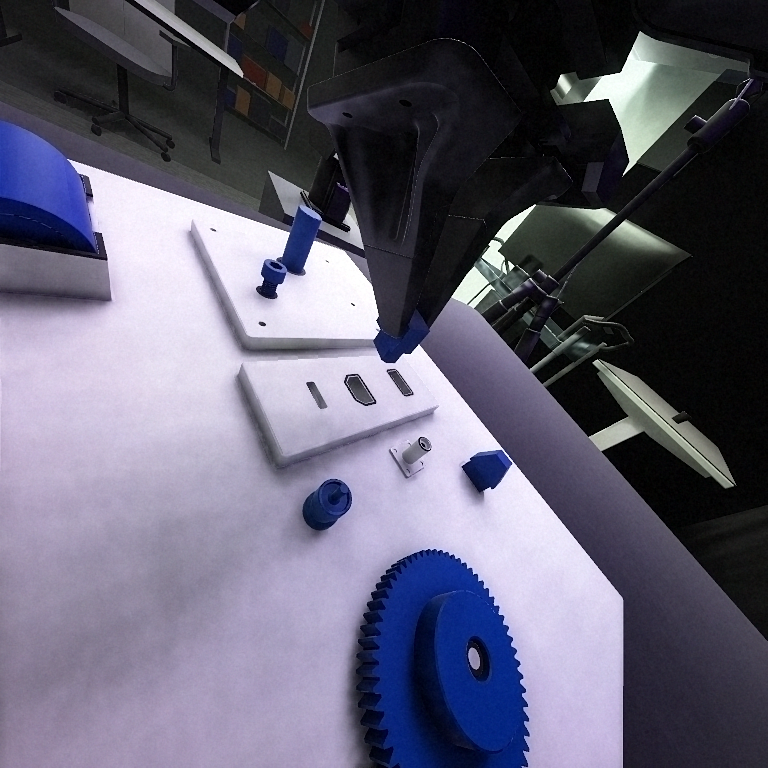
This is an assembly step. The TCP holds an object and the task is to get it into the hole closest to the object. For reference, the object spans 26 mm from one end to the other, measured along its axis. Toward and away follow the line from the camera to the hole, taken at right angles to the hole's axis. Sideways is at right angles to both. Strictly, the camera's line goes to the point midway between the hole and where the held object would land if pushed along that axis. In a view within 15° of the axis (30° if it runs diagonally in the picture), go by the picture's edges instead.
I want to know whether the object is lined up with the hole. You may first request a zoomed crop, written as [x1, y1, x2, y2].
[320, 310, 440, 430]
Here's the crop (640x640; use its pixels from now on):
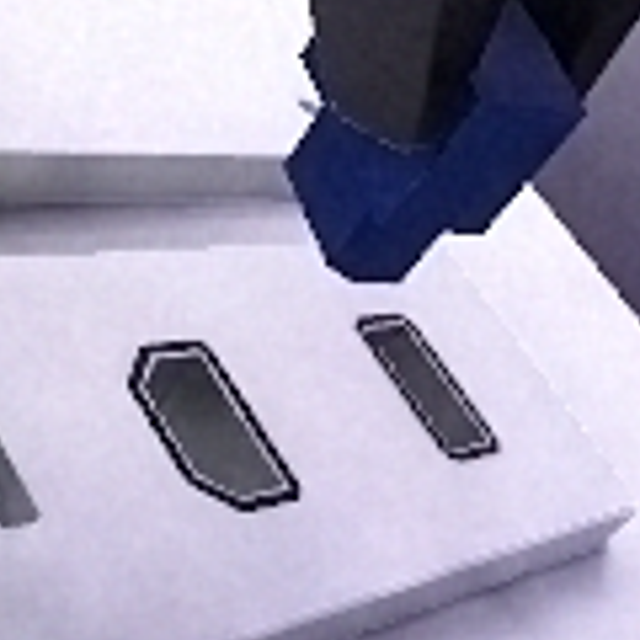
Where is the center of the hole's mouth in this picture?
(207, 424)
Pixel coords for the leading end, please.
(337, 216)
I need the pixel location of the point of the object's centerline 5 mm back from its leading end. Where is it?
(362, 182)
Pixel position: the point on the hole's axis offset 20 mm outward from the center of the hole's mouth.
(302, 297)
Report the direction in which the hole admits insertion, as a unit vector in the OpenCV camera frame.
[-0.52, 0.63, 0.58]
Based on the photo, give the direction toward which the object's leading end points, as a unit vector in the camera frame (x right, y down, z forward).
[-0.48, 0.56, 0.68]
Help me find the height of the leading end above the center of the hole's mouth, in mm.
27.0
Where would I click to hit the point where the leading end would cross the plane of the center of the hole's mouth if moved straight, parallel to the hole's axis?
(208, 390)
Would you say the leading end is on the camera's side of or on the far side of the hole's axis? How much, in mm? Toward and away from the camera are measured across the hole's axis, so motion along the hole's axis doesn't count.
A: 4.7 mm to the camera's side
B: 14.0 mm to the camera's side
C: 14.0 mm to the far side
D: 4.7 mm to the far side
D
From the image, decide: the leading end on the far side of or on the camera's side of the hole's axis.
far side
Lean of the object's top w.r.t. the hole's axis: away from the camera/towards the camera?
towards
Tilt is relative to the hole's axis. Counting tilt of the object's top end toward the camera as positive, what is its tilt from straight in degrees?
7°
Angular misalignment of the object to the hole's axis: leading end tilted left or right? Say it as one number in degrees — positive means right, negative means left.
0
